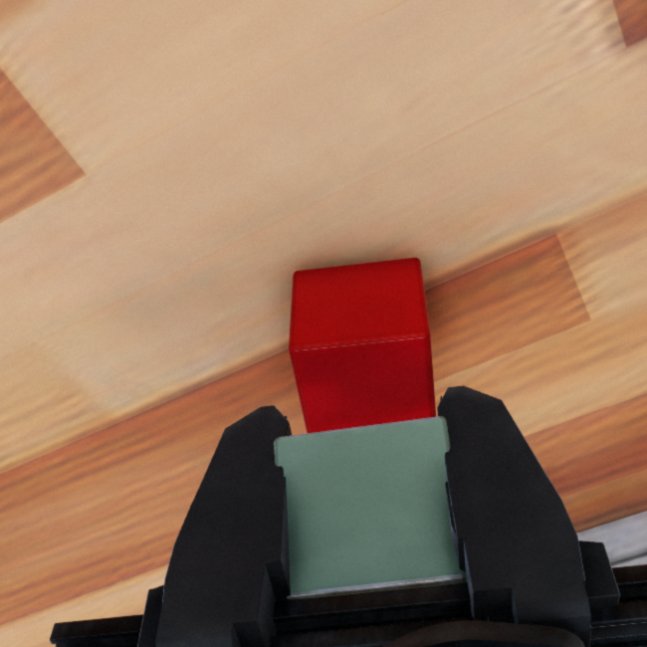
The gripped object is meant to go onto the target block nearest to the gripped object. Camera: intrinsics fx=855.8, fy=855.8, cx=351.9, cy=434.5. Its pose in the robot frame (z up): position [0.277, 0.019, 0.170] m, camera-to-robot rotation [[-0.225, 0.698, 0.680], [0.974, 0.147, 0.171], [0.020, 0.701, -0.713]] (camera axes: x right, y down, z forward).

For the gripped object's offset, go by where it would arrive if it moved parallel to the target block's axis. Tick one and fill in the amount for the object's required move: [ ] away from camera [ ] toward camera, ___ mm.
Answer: Away from camera, 12.3 mm
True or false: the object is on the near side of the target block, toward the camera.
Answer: True
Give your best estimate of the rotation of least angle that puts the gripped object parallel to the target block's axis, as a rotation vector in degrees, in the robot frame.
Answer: [7, -16, 0]
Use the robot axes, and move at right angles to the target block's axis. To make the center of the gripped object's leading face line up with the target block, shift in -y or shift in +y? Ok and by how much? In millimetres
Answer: 3.4 mm +y
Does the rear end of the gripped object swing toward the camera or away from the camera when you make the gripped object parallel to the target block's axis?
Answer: toward
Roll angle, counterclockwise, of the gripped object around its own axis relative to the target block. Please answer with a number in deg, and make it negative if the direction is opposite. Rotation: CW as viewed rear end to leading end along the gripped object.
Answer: 2
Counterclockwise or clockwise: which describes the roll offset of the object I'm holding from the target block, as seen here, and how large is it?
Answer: Counterclockwise, 2°.
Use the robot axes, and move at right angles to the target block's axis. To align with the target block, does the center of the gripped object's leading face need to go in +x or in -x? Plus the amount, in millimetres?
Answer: 11.8 mm +x
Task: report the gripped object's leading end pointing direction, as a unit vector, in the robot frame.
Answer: [-0.28, -0.12, -0.95]
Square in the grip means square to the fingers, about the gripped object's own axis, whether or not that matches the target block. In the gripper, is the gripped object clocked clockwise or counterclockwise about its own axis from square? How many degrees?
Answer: 1° counterclockwise
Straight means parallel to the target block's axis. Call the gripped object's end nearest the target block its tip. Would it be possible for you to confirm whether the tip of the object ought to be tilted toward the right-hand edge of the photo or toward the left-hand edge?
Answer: It ought to be tilted toward the right-hand edge.
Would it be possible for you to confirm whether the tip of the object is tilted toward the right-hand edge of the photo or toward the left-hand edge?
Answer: It is tilted toward the left-hand edge.
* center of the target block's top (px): [366, 393]
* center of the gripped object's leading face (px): [368, 462]
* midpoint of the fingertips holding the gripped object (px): [368, 444]
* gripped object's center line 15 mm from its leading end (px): [375, 539]
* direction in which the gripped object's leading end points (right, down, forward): [-0.07, -0.88, 0.47]
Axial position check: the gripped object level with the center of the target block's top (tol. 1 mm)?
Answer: no
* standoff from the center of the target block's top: 32.6 mm
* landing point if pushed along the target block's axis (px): [363, 350]
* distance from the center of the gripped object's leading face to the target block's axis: 12.3 mm
